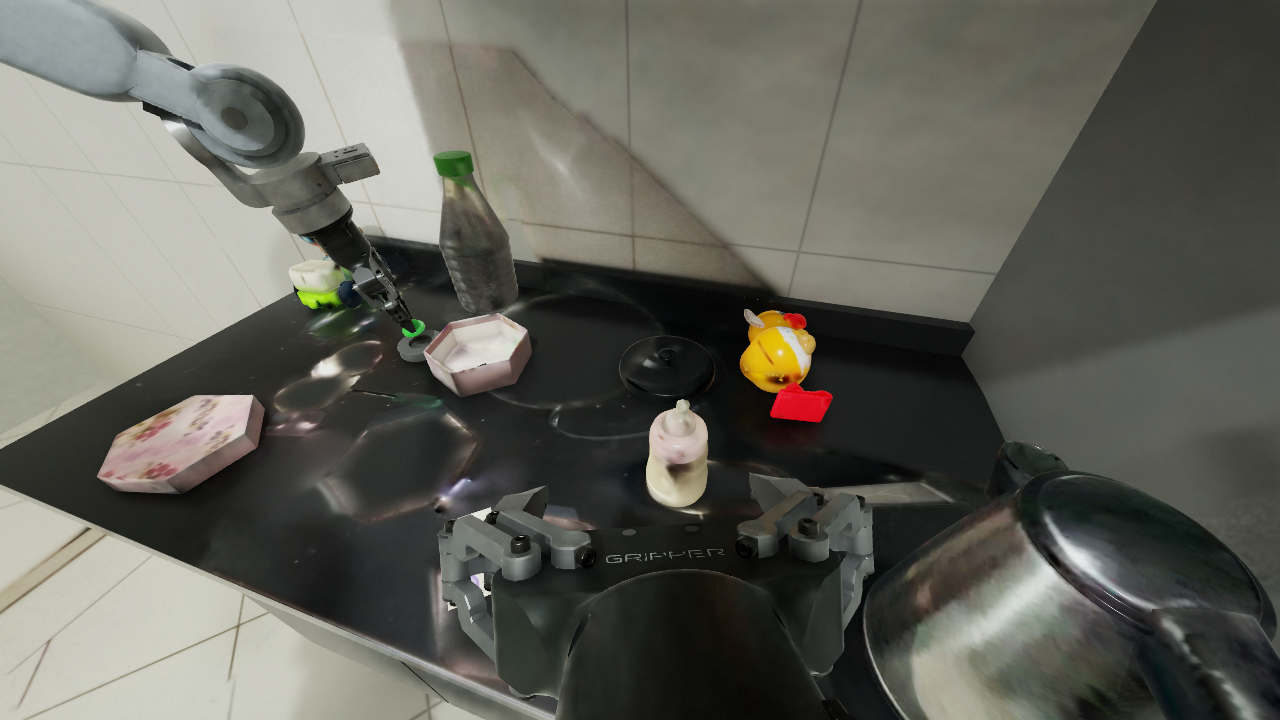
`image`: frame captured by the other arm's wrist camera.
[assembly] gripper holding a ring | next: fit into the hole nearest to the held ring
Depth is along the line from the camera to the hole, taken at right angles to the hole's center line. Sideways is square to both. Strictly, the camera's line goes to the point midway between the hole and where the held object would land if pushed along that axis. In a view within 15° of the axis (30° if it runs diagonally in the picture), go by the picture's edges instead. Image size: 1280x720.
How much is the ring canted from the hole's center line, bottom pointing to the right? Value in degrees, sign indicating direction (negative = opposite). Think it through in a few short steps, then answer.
Bottom at (414, 330)
10 mm back along its center line: (411, 325)
If it were straight, that would be at (412, 324)
The difference has a component of 1.2 px to the left
At about 0.71 px/mm, that's 1.2 / 0.71 = 1.7 mm
Its top leans asin(1.7 / 10) = 10° that way, so its bottom points to the right
Final answer: 10

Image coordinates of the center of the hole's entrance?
(420, 341)

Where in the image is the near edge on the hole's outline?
(422, 347)

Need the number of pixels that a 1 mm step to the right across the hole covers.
0.7

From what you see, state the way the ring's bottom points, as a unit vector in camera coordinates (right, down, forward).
[0.11, 0.67, 0.73]

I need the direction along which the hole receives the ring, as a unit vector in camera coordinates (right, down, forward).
[0.01, 0.77, 0.63]

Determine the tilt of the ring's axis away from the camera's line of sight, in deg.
57 deg

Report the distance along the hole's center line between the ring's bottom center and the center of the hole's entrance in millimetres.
22.7 mm

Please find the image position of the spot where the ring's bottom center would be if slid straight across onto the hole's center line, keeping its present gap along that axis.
(415, 330)

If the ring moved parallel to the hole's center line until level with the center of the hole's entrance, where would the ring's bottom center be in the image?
(419, 341)
